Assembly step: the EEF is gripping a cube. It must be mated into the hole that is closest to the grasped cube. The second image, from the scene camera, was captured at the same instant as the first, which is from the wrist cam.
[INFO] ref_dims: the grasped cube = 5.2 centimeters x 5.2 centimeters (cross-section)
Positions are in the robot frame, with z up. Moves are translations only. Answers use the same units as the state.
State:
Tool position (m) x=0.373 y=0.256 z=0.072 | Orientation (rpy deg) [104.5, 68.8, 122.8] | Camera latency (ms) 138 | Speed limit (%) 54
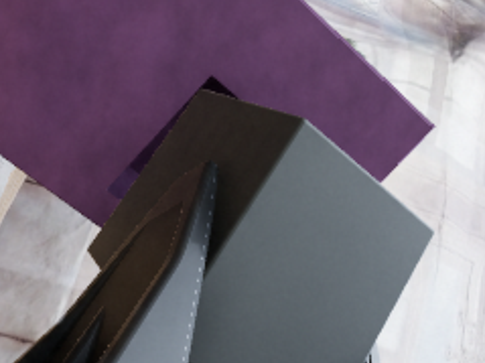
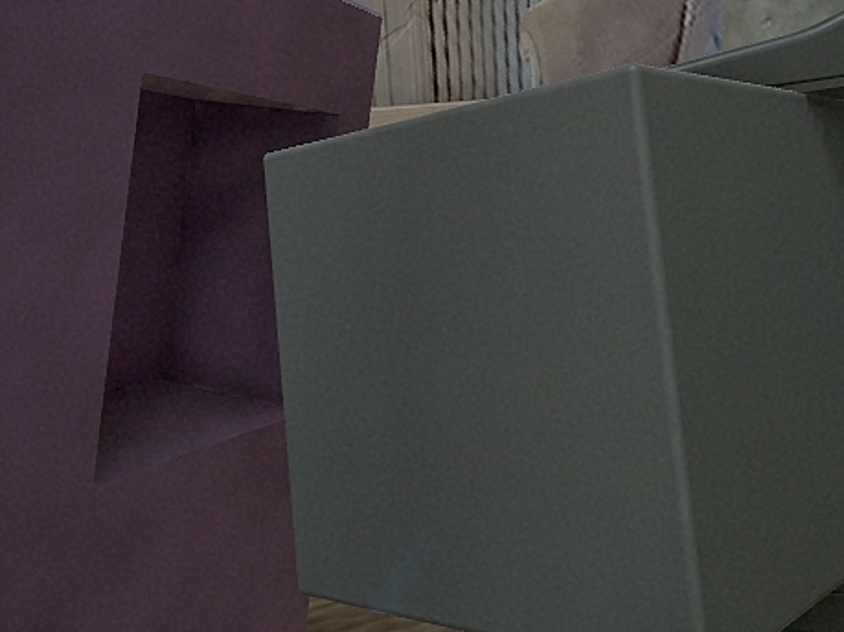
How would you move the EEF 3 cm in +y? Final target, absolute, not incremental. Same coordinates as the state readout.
x=0.373 y=0.286 z=0.072
